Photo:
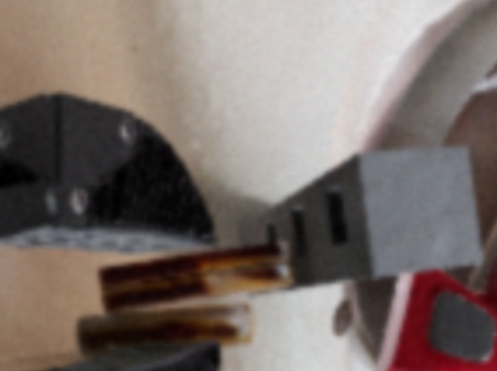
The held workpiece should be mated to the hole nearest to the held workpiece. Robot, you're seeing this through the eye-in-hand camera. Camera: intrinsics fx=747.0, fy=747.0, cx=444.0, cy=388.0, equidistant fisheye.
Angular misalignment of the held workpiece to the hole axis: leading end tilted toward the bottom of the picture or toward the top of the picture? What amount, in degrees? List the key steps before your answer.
Leading end at [287, 264]
50 mm back along its center line: [113, 289]
If it were straight, that would be at [114, 291]
The difference has a component of 2.1 px toward the top of the picture
At about 3.67 px/mm, that's 2.1 / 3.67 = 0.6 mm
Its rear end leans asin(0.6 / 50) = 1° that way, so its leading end points toward the bottom of the picture
So: 1° down
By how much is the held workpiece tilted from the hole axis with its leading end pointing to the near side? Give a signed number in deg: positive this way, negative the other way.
1
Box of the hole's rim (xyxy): [291, 205, 307, 257]
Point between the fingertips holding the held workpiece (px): [174, 296]
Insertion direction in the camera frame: [0.89, -0.18, 0.41]
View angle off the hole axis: 75°
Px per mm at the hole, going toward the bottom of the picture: 3.6
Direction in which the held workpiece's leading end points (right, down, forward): [0.90, -0.17, 0.41]
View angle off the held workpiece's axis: 77°
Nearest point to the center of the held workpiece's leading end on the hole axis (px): [290, 232]
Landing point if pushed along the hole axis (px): [296, 263]
